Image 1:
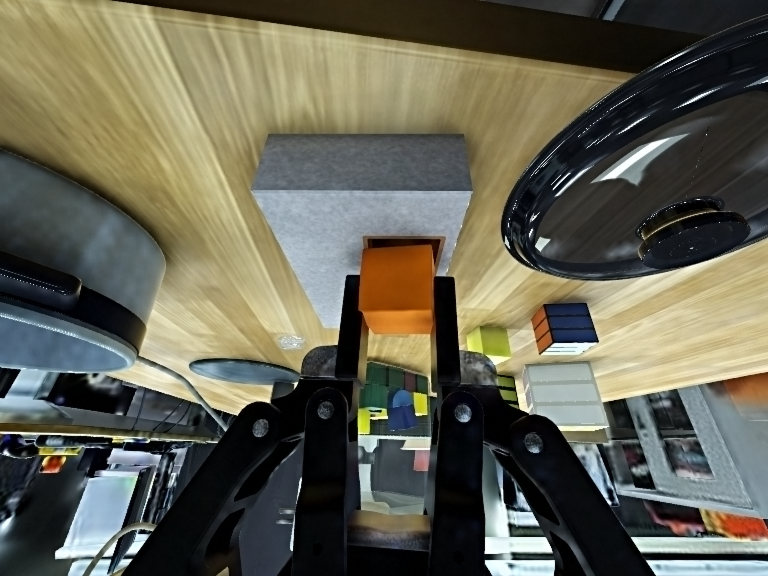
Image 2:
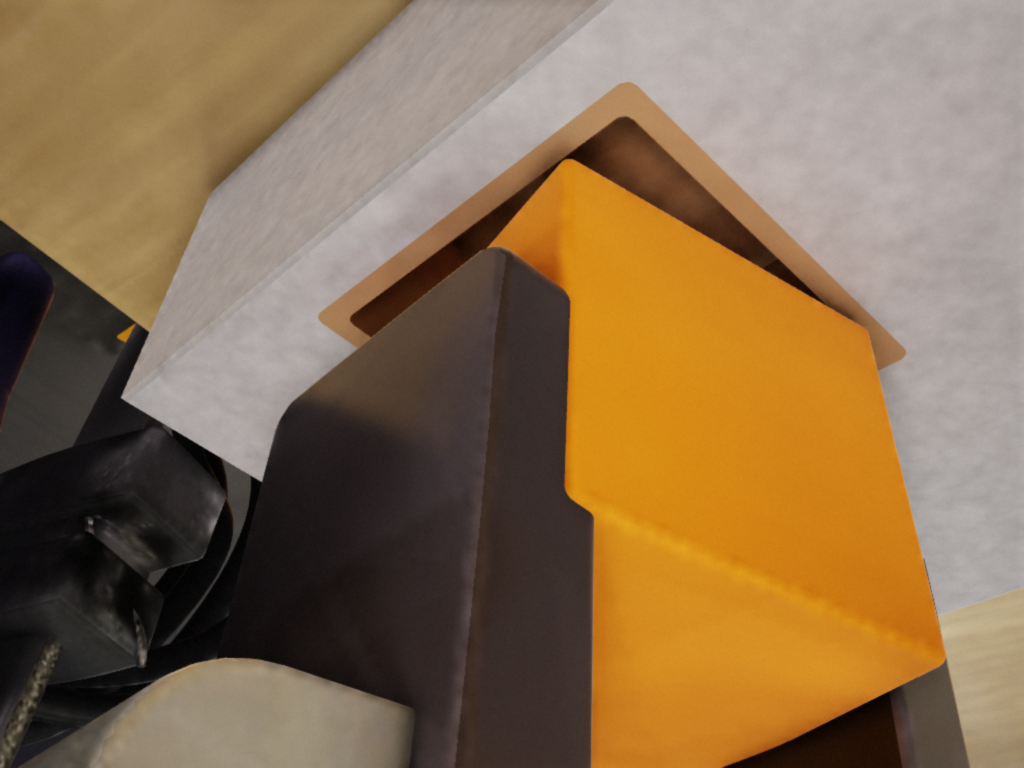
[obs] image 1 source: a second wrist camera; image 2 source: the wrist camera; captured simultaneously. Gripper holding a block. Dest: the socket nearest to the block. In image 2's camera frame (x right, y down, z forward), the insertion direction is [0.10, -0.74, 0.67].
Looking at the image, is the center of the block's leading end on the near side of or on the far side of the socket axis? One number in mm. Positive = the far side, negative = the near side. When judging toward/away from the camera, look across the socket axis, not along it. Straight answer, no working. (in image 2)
+0.3
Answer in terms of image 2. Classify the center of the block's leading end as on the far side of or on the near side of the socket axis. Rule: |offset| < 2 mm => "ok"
ok
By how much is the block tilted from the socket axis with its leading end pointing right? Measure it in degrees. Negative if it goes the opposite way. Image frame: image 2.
-4
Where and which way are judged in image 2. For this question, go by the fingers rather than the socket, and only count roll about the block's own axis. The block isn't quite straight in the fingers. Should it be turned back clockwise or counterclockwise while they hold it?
It should be turned back clockwise, 9 degrees.
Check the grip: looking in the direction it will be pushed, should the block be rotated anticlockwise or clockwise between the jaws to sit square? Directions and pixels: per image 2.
It should be rotated clockwise between the jaws.
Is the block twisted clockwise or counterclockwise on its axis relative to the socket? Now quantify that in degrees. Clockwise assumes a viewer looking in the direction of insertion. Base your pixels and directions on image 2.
11 degrees counterclockwise
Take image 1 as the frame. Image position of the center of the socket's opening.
(402, 259)
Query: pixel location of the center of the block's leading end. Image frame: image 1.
(401, 263)
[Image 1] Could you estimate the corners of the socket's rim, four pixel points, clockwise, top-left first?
(367, 238), (440, 239), (431, 277), (371, 276)
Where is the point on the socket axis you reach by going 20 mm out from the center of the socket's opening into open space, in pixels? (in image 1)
(402, 303)
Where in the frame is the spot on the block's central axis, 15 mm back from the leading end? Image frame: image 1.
(400, 297)
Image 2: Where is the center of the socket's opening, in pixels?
(606, 335)
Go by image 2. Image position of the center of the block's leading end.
(607, 358)
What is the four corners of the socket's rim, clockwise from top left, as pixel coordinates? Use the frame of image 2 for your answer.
(345, 319), (625, 111), (876, 352), (592, 494)
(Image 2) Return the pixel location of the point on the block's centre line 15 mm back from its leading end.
(611, 529)
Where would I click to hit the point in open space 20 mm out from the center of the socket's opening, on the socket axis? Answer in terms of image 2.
(591, 567)
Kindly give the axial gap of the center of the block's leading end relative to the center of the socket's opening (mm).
2.0
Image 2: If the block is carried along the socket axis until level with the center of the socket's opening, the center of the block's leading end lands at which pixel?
(608, 338)
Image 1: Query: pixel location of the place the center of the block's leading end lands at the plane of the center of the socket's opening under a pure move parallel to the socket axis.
(401, 259)
